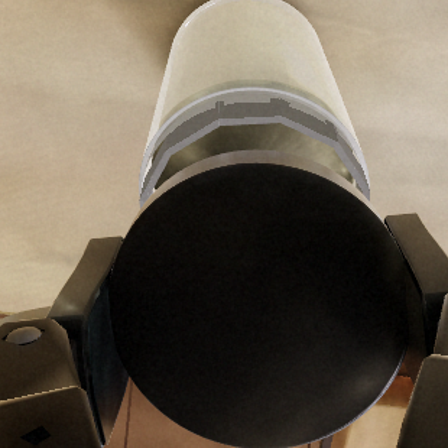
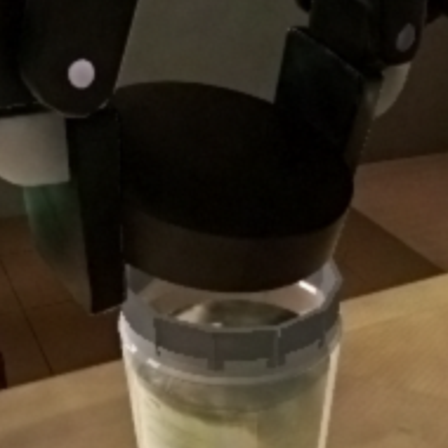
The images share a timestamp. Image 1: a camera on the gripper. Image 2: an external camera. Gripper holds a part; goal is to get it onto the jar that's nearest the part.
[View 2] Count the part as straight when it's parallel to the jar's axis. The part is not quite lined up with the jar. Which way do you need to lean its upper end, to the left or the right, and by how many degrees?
To the left, 8°
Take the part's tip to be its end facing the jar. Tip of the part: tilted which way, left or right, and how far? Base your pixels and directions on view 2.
8° to the left
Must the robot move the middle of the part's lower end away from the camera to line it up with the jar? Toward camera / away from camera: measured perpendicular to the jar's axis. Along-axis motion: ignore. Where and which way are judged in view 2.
no
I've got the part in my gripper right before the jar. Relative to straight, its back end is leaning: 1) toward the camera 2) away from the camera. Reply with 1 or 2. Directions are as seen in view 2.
1
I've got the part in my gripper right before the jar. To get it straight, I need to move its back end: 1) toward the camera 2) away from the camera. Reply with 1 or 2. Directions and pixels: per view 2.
2
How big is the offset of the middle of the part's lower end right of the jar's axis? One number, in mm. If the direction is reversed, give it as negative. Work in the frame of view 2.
-4.0
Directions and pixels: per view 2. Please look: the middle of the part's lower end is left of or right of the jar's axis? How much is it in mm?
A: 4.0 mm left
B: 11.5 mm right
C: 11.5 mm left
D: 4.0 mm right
A
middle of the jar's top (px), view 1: (255, 222)
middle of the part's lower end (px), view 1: (258, 283)
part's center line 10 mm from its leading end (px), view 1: (259, 305)
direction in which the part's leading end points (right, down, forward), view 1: [0.02, -0.11, 0.99]
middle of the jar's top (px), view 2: (233, 268)
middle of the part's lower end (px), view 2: (213, 208)
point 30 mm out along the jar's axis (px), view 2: (233, 117)
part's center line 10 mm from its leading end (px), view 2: (219, 164)
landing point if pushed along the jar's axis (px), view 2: (214, 256)
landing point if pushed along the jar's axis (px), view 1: (257, 250)
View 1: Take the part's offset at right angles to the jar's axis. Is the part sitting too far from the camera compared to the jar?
Yes
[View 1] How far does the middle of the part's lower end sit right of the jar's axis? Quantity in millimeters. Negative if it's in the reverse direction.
0.4
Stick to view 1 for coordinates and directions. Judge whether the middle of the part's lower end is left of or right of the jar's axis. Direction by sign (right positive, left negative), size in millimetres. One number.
0.4
